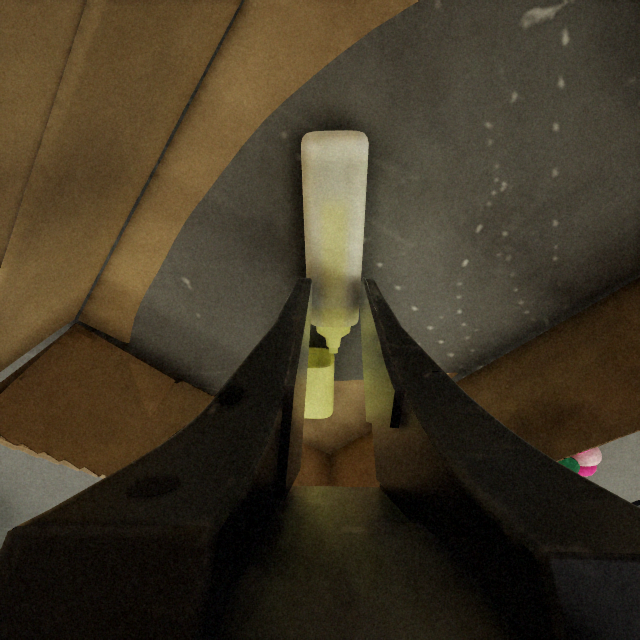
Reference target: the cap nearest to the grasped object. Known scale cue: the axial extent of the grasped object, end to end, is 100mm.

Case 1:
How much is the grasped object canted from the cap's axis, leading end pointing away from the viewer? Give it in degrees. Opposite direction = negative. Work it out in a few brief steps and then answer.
If it were straight, the grasped object would be seen about 48° from end-on
It's seen about 47° from end-on
Its tail end leans 48 - 47 = 1° toward the viewer, so its leading end points away from the viewer
Answer: 1
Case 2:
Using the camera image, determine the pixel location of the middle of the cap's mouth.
(311, 357)
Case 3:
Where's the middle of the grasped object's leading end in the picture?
(333, 352)
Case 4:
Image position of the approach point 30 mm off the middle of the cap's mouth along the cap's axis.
(309, 309)
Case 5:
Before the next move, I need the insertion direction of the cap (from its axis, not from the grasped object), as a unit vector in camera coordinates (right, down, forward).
[0.02, 0.81, 0.59]
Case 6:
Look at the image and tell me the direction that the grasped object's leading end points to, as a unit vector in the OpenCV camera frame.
[0.02, 0.79, 0.61]
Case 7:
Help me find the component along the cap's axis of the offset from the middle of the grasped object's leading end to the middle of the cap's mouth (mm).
1.8 mm
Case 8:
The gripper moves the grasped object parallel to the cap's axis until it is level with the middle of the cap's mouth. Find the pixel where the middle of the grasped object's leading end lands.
(333, 355)
